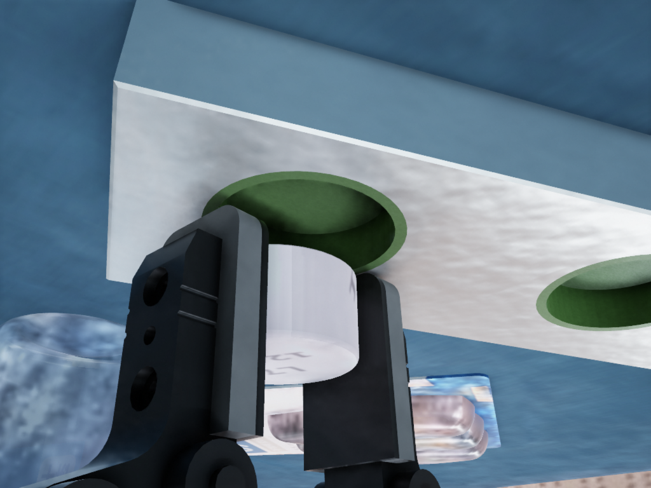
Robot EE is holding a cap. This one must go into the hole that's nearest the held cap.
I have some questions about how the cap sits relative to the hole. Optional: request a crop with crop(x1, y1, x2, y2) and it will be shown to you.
crop(160, 100, 510, 450)
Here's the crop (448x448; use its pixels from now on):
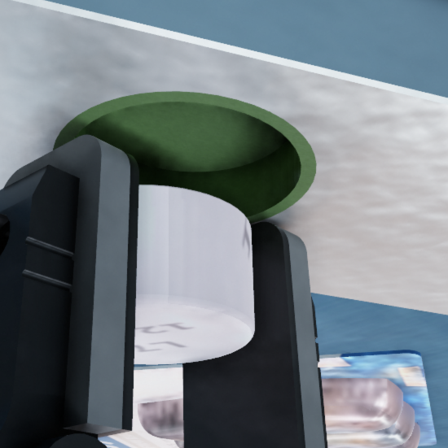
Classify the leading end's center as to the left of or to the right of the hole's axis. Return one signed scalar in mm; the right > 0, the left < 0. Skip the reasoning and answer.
-4.9
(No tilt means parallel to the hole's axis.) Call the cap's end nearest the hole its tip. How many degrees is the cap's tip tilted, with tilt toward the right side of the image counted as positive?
-2.5°
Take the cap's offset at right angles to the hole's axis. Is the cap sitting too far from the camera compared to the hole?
Yes
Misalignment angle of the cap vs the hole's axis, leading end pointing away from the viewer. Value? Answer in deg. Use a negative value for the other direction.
-3.1
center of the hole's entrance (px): [184, 170]
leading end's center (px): [148, 230]
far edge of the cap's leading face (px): [146, 267]
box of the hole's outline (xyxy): [68, 101, 301, 224]
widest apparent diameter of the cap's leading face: 208 px
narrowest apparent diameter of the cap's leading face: 84 px
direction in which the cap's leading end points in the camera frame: [0.00, -0.89, 0.46]
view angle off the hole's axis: 58.6°
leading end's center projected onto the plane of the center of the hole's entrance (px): [150, 197]
